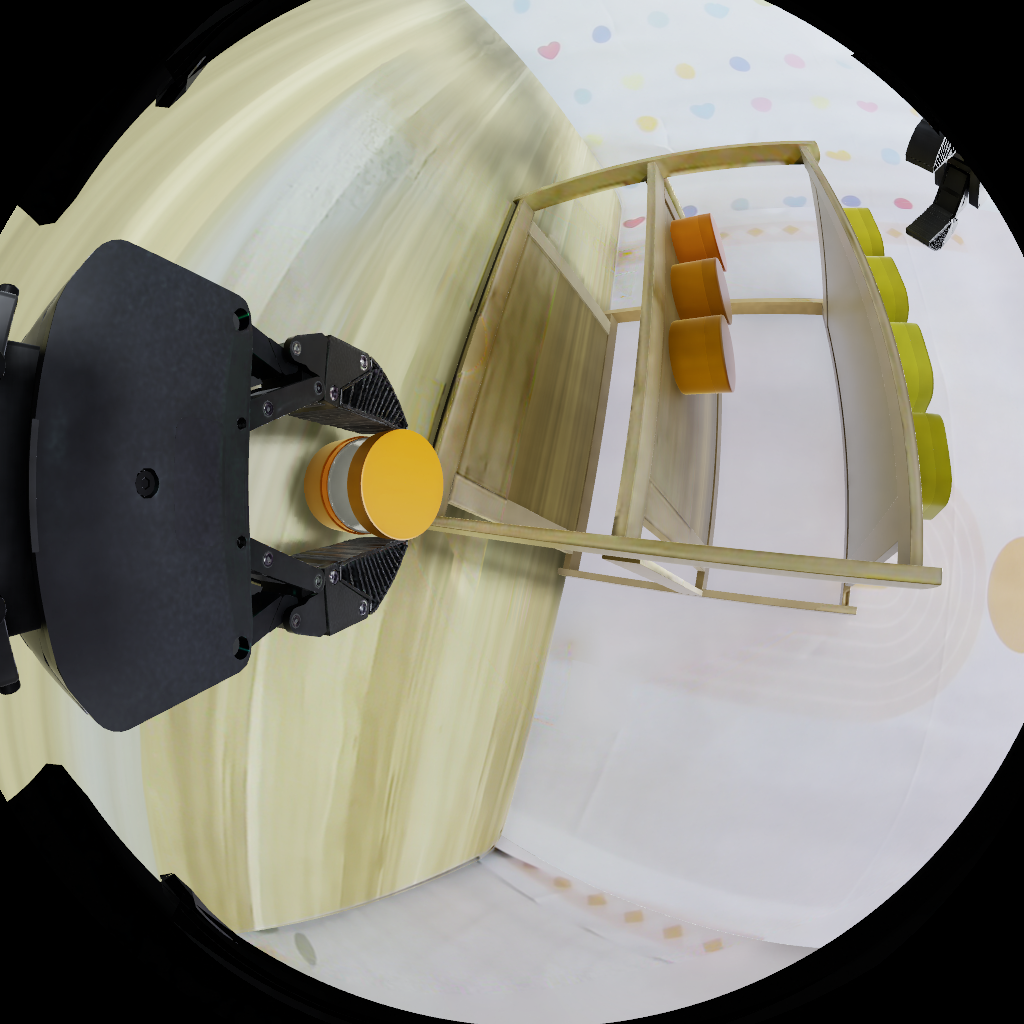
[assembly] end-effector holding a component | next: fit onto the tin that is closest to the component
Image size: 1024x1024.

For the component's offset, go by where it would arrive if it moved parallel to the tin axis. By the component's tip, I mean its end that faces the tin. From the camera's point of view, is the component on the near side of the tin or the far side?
The far side.
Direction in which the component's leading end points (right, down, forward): [-0.84, -0.03, 0.55]
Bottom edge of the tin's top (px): (370, 534)

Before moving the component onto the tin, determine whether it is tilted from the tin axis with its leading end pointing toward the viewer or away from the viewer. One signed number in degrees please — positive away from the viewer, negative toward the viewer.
-6

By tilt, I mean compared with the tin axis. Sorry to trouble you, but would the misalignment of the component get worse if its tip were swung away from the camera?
No
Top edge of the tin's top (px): (371, 436)
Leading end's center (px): (391, 484)
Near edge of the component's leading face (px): (346, 484)

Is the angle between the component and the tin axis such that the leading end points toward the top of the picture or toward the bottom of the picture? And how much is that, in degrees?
1° down
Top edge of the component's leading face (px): (391, 431)
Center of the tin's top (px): (370, 485)

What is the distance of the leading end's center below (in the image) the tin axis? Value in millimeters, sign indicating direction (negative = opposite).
-0.2
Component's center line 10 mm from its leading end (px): (404, 484)
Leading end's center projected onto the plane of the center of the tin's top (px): (373, 484)
